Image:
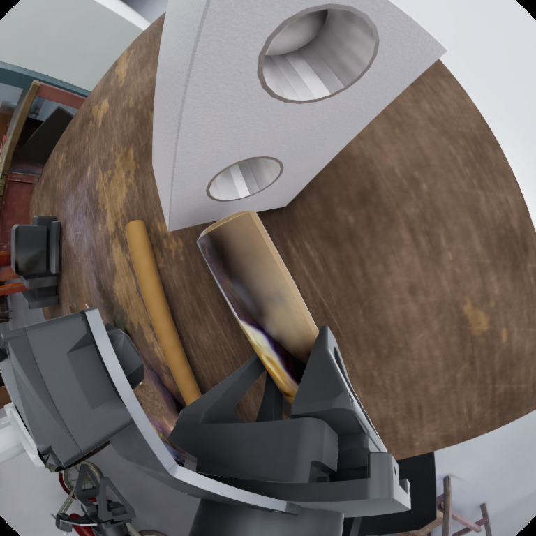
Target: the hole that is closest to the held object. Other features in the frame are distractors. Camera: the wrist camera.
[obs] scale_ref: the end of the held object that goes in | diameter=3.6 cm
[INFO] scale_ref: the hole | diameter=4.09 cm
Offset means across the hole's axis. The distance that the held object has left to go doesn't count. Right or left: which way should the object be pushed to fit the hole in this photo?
It should be pushed to the right.
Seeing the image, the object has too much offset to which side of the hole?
The left
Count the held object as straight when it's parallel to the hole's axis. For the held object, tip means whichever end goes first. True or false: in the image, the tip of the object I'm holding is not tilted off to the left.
False
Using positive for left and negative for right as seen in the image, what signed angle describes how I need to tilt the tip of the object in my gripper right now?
-7°
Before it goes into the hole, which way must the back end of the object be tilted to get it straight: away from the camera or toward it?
The back end must be tilted 13° toward the camera.
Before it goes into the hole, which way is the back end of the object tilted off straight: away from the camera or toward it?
The back end is tilted 13° away from the camera.
